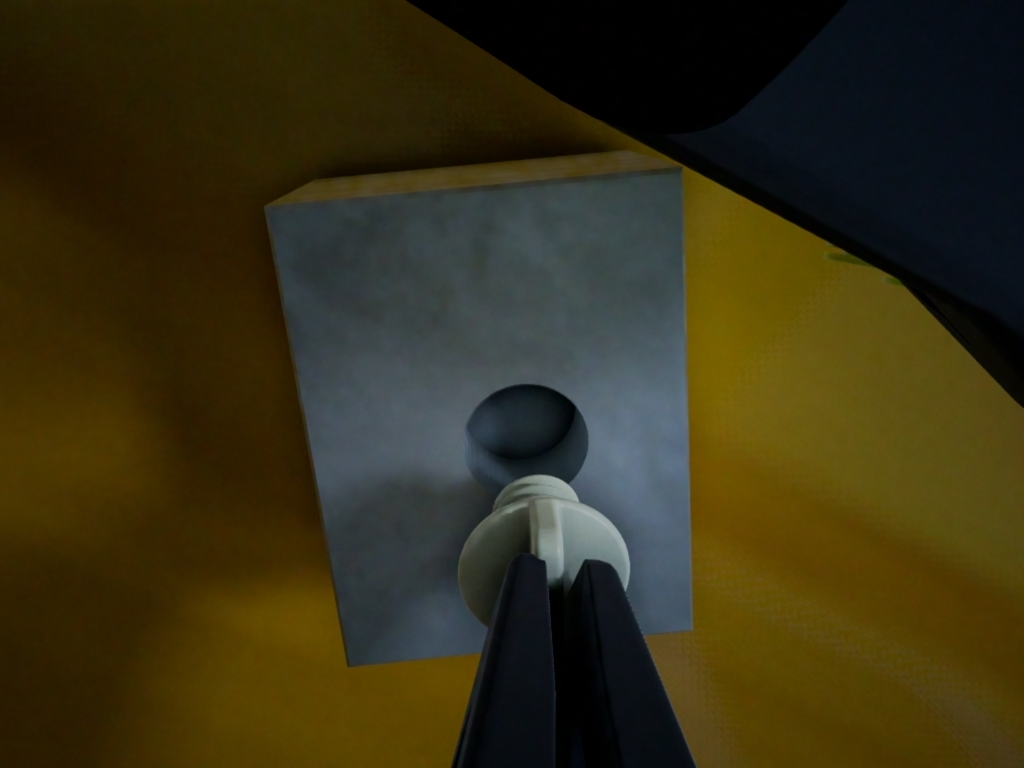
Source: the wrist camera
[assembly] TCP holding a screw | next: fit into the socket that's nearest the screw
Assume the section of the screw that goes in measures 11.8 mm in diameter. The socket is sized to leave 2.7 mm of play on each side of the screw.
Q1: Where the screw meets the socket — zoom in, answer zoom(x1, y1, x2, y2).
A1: zoom(380, 340, 770, 730)
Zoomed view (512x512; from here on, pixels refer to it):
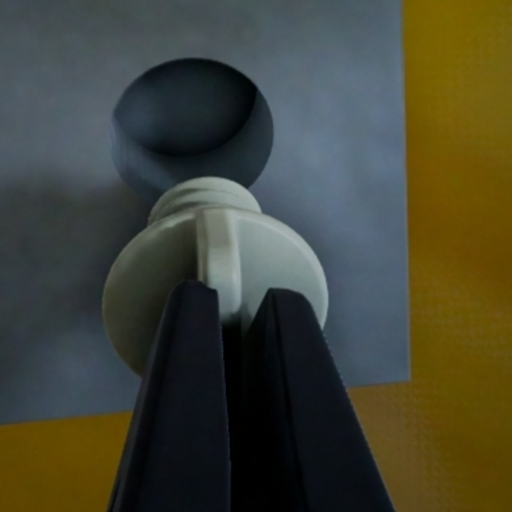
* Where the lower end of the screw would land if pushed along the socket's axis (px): (202, 204)

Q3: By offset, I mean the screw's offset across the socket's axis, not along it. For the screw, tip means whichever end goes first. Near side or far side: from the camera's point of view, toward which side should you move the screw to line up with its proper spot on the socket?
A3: Near side

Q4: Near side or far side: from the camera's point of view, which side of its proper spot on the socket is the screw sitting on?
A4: Far side
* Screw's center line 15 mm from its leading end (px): (217, 306)

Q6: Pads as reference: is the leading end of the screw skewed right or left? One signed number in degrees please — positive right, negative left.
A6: -1
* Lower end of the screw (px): (205, 219)

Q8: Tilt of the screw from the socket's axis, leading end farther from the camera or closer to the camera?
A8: Closer

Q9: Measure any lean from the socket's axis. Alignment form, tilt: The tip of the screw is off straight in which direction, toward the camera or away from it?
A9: The tip is off straight by 4° toward the camera.
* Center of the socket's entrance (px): (191, 136)
